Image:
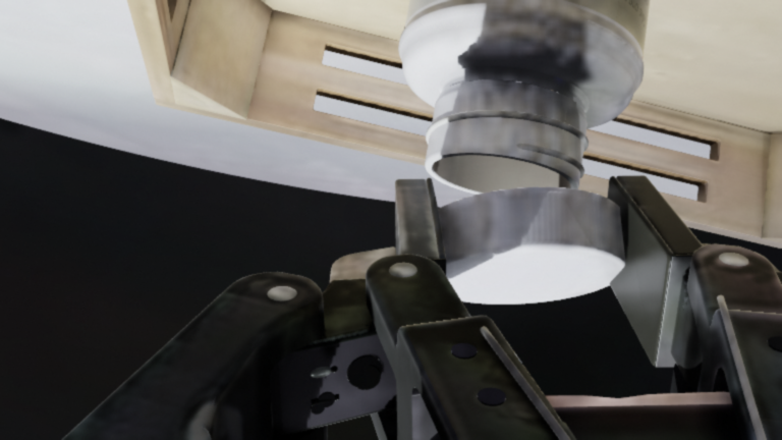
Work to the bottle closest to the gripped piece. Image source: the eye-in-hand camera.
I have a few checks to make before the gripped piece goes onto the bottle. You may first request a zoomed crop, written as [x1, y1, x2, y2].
[380, 0, 760, 380]
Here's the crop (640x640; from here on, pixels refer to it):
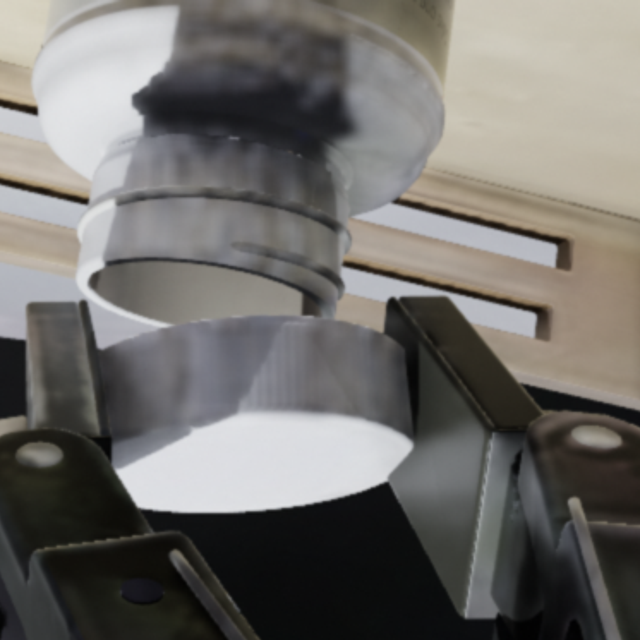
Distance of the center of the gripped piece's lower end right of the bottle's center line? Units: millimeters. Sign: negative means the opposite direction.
6
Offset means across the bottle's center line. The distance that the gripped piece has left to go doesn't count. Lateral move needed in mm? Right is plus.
-6 mm
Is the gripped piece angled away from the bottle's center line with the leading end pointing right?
no
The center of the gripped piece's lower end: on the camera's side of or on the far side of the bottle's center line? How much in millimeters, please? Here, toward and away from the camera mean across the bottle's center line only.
camera's side, 17 mm
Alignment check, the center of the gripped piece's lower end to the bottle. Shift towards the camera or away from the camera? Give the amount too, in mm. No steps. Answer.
away, 17 mm
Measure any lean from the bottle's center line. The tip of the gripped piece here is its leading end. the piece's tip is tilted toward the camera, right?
no
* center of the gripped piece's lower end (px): (236, 378)
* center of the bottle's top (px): (203, 301)
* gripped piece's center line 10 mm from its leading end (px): (242, 459)
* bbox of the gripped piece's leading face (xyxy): [68, 313, 408, 430]
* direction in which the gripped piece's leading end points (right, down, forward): [-0.03, -0.94, 0.35]
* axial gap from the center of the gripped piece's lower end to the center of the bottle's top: 14 mm
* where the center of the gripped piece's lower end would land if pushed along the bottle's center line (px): (252, 267)
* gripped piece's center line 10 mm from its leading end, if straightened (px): (223, 460)
